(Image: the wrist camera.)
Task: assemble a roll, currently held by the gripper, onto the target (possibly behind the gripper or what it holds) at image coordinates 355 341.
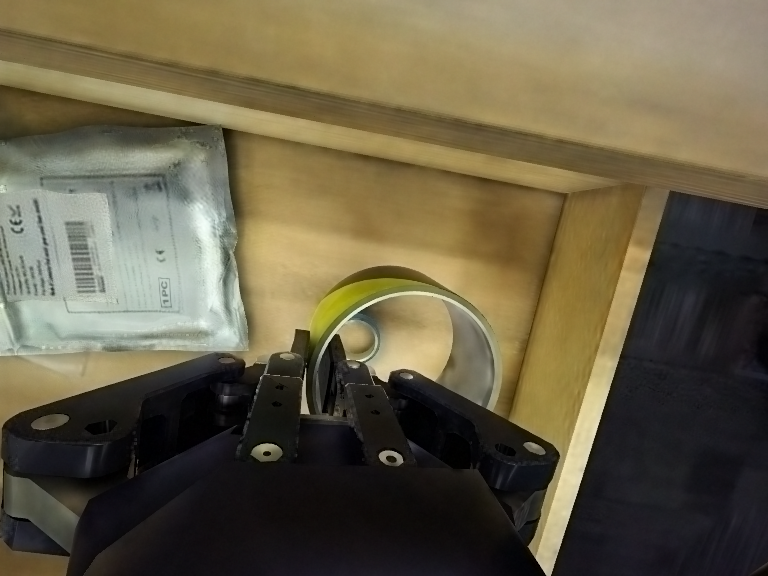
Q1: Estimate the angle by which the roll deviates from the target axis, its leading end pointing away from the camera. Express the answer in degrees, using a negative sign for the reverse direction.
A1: 0
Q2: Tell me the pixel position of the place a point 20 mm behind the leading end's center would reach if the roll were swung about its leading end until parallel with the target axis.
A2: (386, 354)
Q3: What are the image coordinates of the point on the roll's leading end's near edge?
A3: (394, 265)
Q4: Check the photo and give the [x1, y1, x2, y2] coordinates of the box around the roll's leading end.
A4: [307, 265, 459, 412]
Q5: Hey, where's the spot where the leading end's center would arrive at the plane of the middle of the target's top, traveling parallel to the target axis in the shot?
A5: (385, 318)
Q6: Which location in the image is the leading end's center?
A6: (386, 341)
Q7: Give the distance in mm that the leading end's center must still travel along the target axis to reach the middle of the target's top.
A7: 49.7 mm
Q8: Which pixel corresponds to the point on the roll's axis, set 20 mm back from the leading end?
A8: (393, 355)
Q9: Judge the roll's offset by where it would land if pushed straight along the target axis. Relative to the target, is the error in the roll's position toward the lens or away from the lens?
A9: Toward the lens
